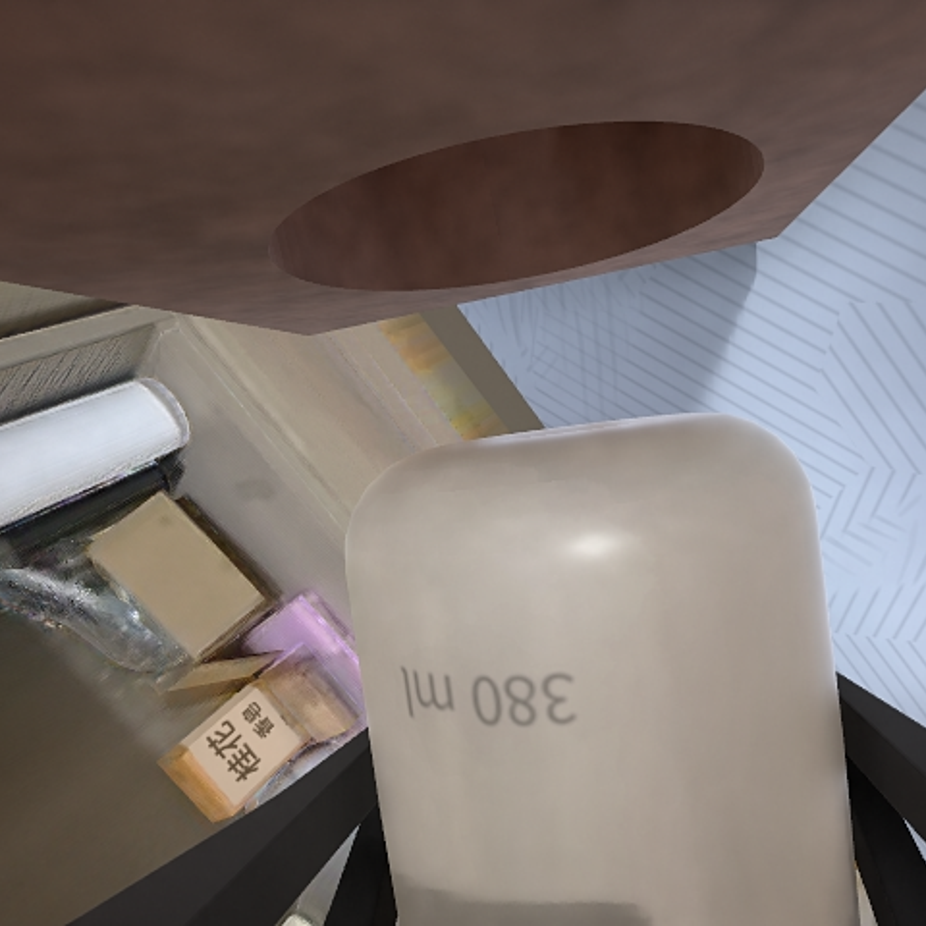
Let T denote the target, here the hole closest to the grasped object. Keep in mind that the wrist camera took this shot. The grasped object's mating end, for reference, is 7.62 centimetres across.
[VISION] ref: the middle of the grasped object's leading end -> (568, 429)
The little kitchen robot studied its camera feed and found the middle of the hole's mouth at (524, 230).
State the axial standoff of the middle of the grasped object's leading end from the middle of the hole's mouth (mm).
35.0 mm
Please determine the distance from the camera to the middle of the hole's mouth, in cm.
12.1 cm
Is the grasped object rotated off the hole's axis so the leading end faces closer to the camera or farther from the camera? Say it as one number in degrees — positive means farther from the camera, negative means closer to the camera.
0
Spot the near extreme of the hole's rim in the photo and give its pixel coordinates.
(503, 134)
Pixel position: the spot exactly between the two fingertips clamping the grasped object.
(611, 714)
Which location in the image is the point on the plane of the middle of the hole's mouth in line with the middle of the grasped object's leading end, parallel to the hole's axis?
(526, 217)
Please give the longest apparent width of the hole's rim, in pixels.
502 px
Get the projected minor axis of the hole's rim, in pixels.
145 px
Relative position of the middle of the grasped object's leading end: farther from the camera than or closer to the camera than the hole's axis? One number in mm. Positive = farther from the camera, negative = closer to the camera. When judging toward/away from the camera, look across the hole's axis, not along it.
-7.8
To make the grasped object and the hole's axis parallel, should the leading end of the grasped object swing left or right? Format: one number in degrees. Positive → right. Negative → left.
-4
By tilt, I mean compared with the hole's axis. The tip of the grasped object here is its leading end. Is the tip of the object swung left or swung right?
It's swung right.
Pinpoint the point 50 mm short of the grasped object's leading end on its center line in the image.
(606, 714)
